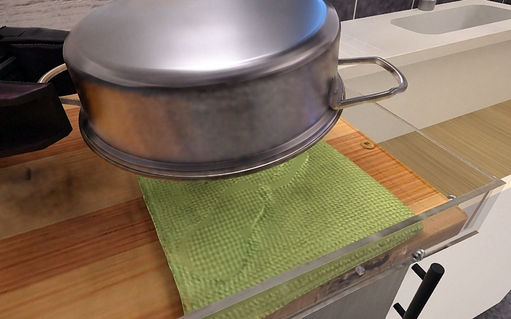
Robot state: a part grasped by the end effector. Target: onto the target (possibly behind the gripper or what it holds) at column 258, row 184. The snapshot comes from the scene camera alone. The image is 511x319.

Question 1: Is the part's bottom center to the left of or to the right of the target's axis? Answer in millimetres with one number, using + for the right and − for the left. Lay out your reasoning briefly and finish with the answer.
Bottom at [213, 89], target at [258, 184]
Gap along the axis ≈ 51.6 mm
Pushed straight on, it lands at [224, 185]
Its miss has a component of 34.0 px to the left
Scale that way ≈ 2.05 px/mm
Offset = 34.0 / 2.05 = 16.6 mm
Final answer: -16.6
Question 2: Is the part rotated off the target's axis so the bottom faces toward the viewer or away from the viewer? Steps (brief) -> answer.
Bottom at [213, 89]
20 mm back along its center line: [206, 40]
If it were straight, that would be at [207, 38]
The difference has a component of 1.7 px toward the viewer
At about 0.92 px/mm, that's 1.7 / 0.92 = 1.8 mm
Its back end leans asin(1.8 / 20) = 5° that way, so its bottom points away from the viewer
Final answer: Away
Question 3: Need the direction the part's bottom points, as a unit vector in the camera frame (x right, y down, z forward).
[0.05, 0.74, 0.67]
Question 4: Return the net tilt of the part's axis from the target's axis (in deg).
5
